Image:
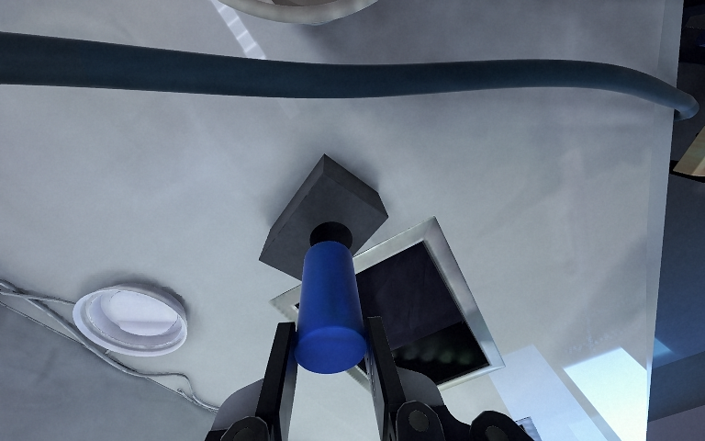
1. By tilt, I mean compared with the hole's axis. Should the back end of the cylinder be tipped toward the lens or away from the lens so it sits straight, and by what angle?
Away from the lens, 2°

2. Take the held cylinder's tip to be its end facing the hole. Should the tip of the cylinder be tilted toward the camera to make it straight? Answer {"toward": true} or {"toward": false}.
{"toward": true}

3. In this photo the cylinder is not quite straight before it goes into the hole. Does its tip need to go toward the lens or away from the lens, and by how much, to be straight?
Toward the lens, 2°

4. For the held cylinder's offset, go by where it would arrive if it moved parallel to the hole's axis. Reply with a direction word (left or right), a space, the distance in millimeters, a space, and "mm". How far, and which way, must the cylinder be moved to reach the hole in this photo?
right 2.0 mm

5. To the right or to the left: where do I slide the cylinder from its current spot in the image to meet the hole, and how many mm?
To the right, 2.0 mm

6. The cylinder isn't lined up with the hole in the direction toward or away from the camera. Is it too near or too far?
Too near

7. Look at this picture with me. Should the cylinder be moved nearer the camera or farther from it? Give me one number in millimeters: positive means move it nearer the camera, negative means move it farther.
-2.3 mm

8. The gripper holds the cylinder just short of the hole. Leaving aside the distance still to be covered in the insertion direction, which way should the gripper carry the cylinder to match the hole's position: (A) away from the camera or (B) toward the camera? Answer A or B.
A
